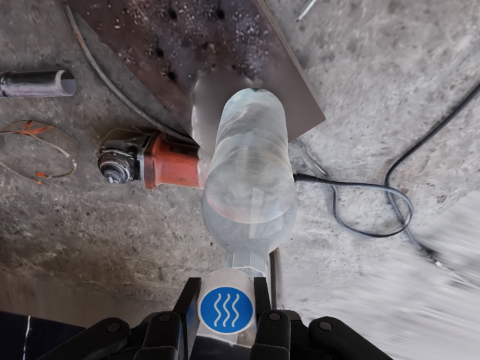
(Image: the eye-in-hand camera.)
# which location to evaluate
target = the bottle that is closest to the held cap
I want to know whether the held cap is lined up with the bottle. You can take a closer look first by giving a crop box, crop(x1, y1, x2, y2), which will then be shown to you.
crop(150, 230, 280, 360)
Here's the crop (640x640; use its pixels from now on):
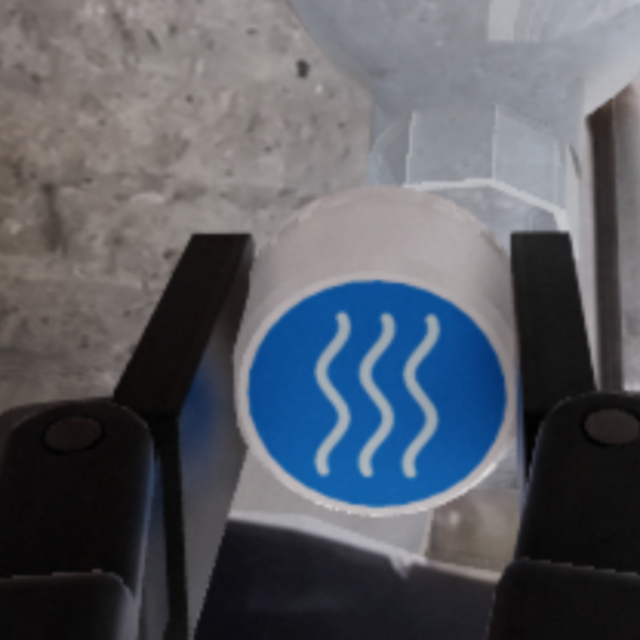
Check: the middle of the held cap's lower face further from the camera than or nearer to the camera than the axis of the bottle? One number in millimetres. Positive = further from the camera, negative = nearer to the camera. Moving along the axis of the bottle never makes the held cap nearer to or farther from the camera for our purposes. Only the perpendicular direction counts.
0
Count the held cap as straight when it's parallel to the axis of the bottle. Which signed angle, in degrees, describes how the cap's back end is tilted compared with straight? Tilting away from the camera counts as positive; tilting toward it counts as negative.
-27°
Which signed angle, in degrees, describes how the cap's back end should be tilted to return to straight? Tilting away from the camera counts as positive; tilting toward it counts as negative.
+27°
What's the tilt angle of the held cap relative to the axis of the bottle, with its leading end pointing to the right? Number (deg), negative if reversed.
-1
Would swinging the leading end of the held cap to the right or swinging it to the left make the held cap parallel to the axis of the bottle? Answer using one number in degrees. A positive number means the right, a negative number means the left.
+1
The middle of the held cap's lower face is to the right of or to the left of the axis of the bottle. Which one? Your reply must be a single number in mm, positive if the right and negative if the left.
-9
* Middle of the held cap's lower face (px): (384, 313)
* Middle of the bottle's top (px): (470, 240)
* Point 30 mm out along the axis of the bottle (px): (455, 508)
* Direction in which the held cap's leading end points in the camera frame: [0.02, -0.21, 0.98]
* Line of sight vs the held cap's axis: 34°
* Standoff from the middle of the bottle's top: 10 mm
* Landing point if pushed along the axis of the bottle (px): (392, 232)
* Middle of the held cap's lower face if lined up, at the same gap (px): (466, 322)
